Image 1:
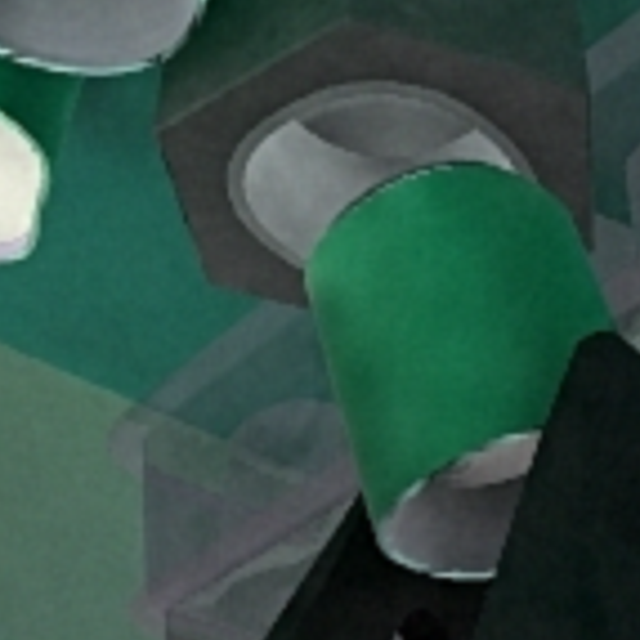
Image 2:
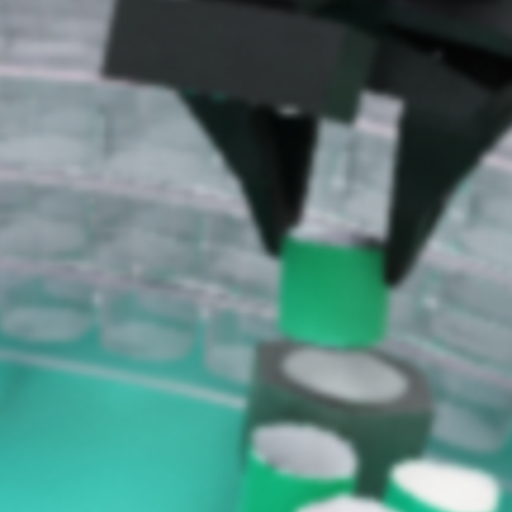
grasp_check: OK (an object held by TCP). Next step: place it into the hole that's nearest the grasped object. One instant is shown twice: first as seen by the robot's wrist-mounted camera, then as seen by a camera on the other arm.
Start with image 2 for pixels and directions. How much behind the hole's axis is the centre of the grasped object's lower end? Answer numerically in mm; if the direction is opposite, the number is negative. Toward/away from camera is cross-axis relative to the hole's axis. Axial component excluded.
2.9
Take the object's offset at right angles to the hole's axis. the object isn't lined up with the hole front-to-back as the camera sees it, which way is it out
back, away from the camera
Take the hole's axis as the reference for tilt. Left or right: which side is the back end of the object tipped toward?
Left
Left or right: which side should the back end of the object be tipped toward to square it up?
Right
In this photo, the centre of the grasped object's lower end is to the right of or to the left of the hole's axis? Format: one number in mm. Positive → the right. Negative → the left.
-5.5
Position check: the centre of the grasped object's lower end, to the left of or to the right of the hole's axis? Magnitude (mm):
5.5 mm left
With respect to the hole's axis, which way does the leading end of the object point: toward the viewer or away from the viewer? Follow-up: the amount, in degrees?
13 degrees toward
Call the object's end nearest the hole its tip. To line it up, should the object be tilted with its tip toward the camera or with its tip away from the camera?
Tilt it 13° with its tip away from the camera.
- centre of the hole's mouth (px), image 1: [384, 196]
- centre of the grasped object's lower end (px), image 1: [432, 229]
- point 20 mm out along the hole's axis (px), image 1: [385, 337]
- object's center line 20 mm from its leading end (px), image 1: [483, 377]
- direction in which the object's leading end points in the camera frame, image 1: [-0.33, -0.76, 0.56]
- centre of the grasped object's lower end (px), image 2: [330, 345]
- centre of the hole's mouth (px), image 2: [345, 373]
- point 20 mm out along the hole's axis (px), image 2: [357, 320]
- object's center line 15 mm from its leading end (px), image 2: [334, 300]
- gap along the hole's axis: 7.7 mm
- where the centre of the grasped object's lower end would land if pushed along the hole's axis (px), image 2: [326, 365]
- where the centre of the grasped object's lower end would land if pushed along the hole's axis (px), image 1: [431, 177]
